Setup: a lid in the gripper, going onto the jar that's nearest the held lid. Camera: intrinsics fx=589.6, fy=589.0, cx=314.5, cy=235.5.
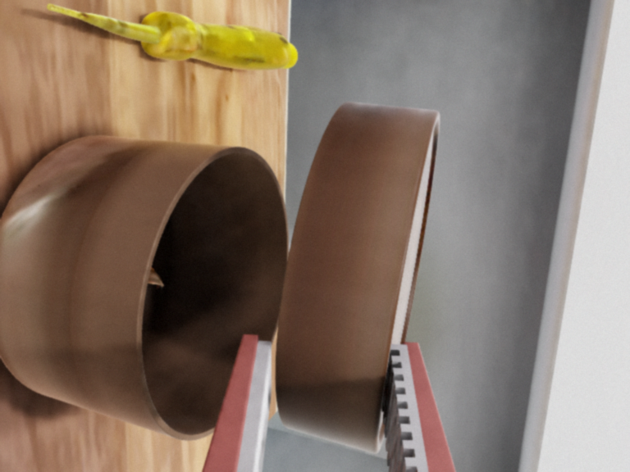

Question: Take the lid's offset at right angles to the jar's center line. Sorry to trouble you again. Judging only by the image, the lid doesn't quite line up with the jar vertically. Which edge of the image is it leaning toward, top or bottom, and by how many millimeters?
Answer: Top, 14 mm
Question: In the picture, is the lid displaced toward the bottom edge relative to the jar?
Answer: No
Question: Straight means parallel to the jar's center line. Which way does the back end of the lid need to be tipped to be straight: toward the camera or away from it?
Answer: The back end needs to be tipped toward the camera.
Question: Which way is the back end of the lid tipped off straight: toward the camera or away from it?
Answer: The back end is tipped away from the camera.
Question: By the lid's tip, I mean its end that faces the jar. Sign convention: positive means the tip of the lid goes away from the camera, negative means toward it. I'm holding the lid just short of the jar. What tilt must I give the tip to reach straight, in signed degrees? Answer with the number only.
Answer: 8.0
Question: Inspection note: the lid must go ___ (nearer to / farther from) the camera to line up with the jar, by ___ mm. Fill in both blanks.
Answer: Farther from, 8 mm
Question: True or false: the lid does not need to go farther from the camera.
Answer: False
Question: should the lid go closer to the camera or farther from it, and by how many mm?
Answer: farther from the camera, 8 mm
